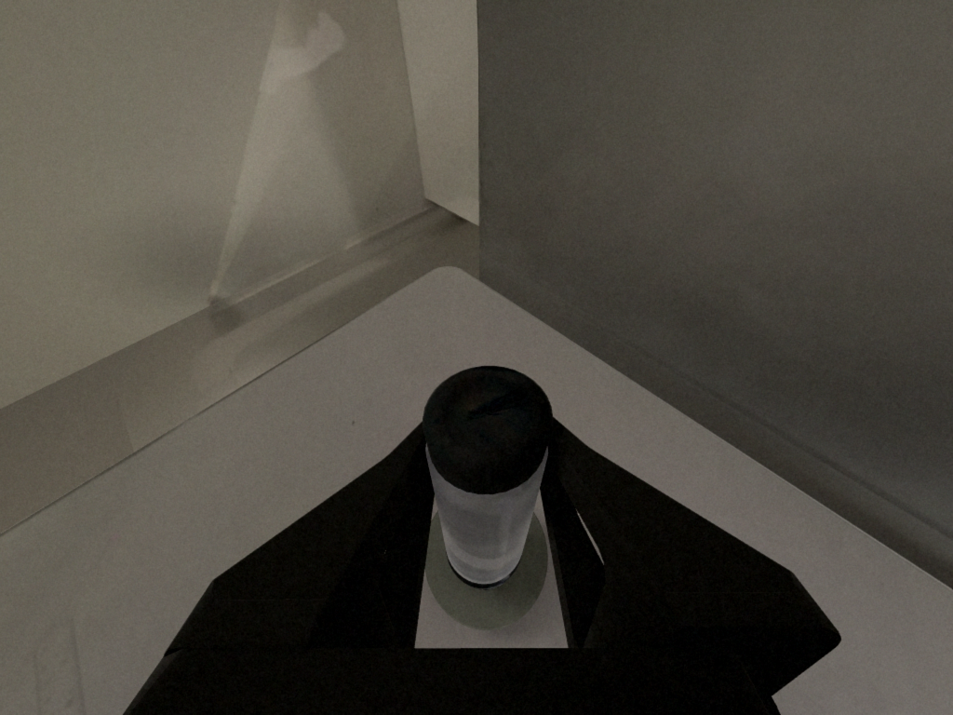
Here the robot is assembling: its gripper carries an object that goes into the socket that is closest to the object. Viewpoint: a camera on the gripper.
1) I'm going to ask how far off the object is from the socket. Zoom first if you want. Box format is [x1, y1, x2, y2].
[390, 380, 670, 660]
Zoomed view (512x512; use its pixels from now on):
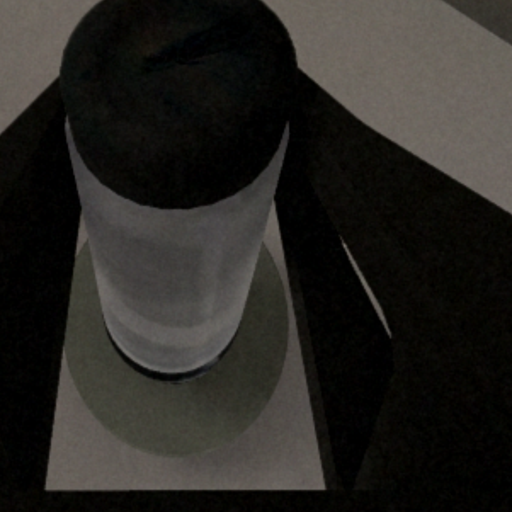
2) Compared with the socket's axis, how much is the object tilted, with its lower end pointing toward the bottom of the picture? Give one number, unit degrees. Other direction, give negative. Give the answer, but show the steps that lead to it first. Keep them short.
Lower end at (172, 298)
50 mm back along its center line: (165, 243)
If it were straight, that would be at (168, 275)
The difference has a component of 31.7 px toward the top of the picture
At about 4.54 px/mm, that's 31.7 / 4.54 = 7.0 mm
Its back end leans asin(7.0 / 50) = 8° that way, so its lower end points toward the bottom of the picture
Final answer: 8
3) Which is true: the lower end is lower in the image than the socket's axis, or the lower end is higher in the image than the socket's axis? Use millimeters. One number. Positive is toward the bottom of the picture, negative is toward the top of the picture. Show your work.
Lower end at (172, 298), socket at (174, 309)
Gap along the axis ≈ 37.2 mm
Pushed straight in, it lands at (173, 310)
Its miss has a component of 1.1 px toward the bottom of the picture
Scale that way ≈ 3.2 px/mm
Offset = 1.1 / 3.2 = 0.3 mm
Final answer: 0.3
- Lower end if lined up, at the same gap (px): (172, 297)
